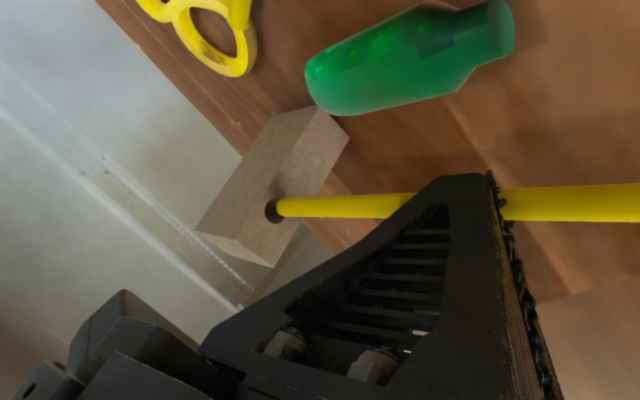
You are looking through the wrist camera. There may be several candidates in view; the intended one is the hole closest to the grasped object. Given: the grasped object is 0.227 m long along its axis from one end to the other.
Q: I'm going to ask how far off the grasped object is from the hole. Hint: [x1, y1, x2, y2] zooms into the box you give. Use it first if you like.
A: [230, 150, 330, 250]
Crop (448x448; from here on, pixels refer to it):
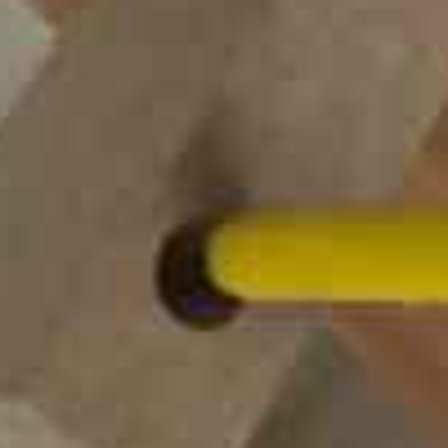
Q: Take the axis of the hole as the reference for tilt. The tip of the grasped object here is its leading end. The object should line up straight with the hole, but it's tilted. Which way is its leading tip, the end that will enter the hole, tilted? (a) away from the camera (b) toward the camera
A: b
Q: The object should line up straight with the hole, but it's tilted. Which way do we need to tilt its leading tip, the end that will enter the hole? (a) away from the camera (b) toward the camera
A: a
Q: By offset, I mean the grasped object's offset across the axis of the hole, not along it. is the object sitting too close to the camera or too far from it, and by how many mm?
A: too far from the camera, 1.9 mm
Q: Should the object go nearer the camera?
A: Yes
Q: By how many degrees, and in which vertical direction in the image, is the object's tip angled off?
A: 3° down
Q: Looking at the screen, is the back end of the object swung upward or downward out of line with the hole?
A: upward
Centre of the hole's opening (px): (204, 273)
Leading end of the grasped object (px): (230, 256)
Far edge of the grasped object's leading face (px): (259, 259)
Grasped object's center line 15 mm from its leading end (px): (327, 256)
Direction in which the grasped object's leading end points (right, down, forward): [-0.66, 0.01, 0.75]
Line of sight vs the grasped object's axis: 36 deg
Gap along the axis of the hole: 1.4 mm
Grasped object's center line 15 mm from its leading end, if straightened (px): (321, 264)
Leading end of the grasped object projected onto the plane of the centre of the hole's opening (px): (222, 256)
